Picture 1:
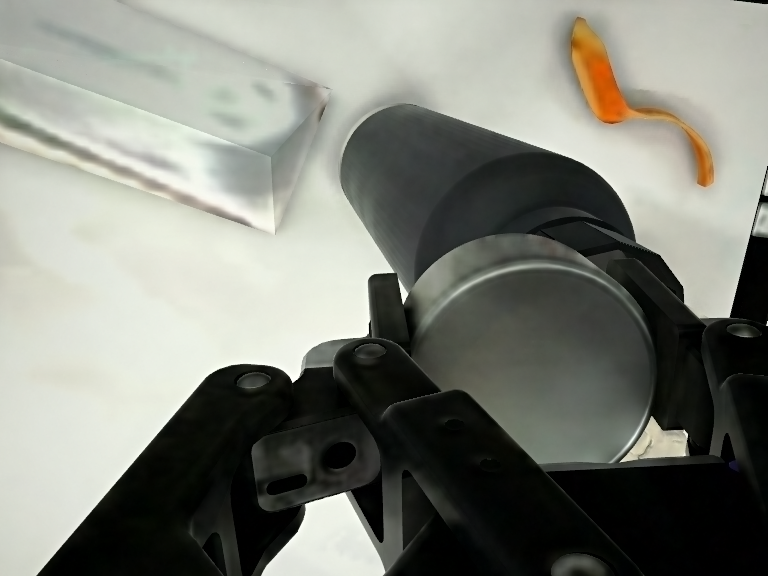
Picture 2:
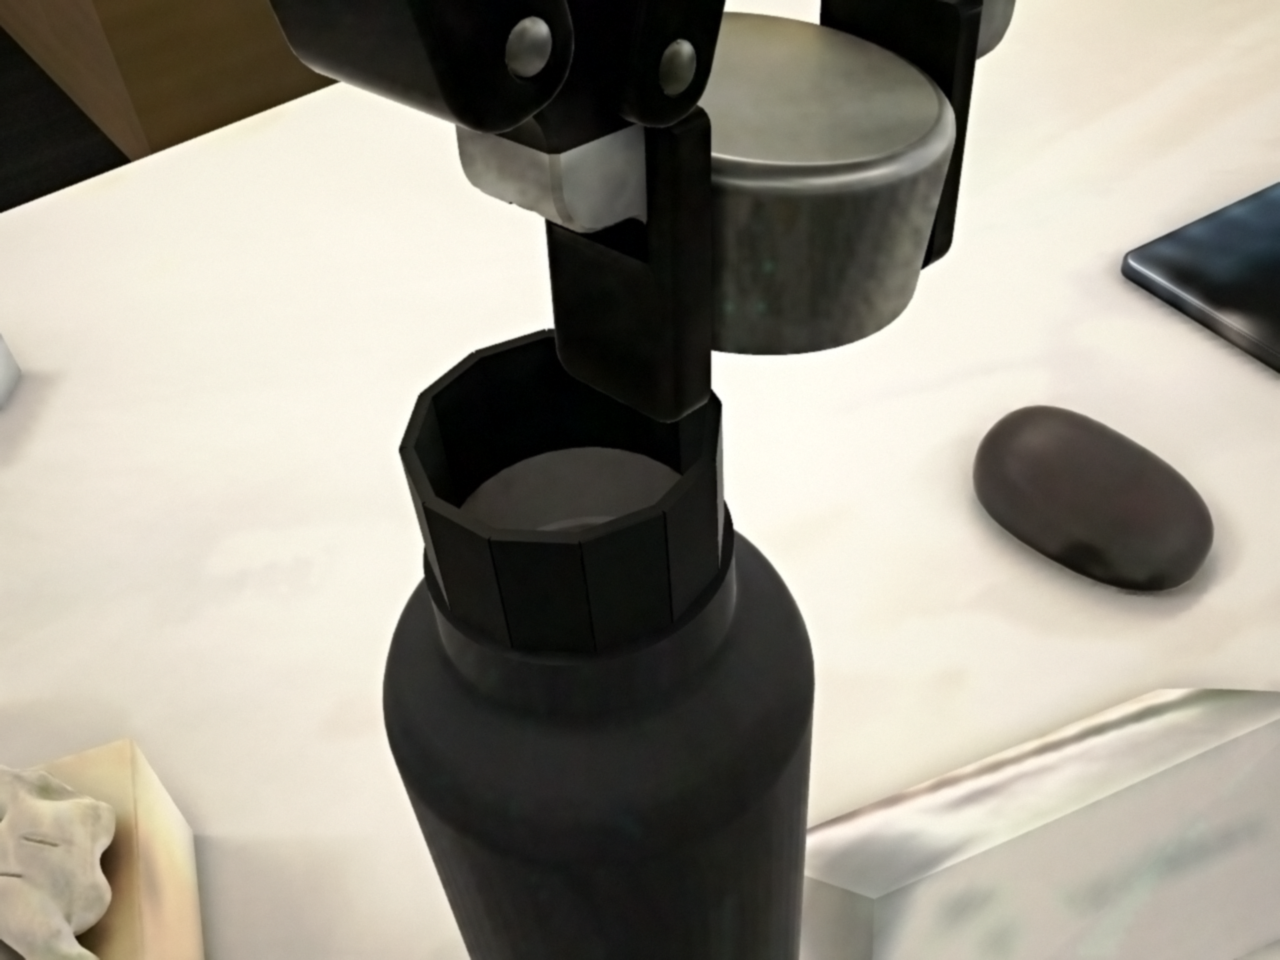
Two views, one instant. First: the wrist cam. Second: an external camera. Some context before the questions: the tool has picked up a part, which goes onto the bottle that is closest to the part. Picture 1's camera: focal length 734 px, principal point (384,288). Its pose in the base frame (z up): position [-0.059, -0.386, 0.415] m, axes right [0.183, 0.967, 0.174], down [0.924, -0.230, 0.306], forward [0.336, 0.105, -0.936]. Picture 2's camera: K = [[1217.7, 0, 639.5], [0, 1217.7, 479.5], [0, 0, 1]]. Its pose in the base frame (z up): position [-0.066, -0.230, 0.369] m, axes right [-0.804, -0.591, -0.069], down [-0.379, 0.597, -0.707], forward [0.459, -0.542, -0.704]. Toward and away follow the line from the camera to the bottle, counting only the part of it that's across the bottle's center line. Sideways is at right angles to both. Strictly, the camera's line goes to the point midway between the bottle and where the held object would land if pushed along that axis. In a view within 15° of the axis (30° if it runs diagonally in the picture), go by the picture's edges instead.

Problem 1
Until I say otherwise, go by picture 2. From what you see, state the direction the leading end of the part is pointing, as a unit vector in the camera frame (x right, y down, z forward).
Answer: [-0.08, 0.75, 0.65]
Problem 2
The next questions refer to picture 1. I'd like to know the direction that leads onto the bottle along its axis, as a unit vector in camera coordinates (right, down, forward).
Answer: [-0.17, -0.31, 0.94]
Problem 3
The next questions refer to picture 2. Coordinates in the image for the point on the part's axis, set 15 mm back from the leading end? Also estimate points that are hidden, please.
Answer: (749,147)
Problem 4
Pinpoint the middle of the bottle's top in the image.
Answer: (561,424)
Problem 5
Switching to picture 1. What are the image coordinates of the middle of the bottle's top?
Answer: (604,328)
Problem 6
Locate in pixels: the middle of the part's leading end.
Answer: (508,344)
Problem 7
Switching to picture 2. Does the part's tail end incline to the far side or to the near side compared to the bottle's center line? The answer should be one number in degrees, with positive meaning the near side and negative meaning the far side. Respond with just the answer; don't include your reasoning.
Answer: -3.6
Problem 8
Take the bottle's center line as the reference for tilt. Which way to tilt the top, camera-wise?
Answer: Toward the camera.
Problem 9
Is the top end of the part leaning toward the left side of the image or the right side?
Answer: Right side
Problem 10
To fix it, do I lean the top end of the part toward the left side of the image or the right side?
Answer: Left side
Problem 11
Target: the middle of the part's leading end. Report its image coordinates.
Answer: (733,250)
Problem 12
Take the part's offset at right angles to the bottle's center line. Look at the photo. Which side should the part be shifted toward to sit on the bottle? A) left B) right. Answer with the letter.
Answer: A
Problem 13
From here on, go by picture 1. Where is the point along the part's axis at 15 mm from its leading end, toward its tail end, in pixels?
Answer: (521,370)
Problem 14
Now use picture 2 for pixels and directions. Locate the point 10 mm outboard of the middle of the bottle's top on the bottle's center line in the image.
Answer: (552,367)
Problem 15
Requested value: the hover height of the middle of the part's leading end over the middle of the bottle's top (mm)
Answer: 14.4
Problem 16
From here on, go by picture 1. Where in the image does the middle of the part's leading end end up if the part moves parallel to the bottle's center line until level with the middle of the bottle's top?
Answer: (488,321)
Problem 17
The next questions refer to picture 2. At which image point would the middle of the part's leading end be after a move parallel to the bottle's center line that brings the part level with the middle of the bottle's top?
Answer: (734,333)
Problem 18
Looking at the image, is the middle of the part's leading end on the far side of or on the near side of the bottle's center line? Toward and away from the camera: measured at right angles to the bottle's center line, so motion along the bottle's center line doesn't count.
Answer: Far side
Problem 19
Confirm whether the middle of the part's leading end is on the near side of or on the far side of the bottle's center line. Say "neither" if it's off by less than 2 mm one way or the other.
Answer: Far side
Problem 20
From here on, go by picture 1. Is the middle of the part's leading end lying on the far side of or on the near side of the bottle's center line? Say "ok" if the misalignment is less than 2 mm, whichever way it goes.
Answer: Near side
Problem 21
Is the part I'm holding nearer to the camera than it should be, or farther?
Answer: It's nearer than it should be.
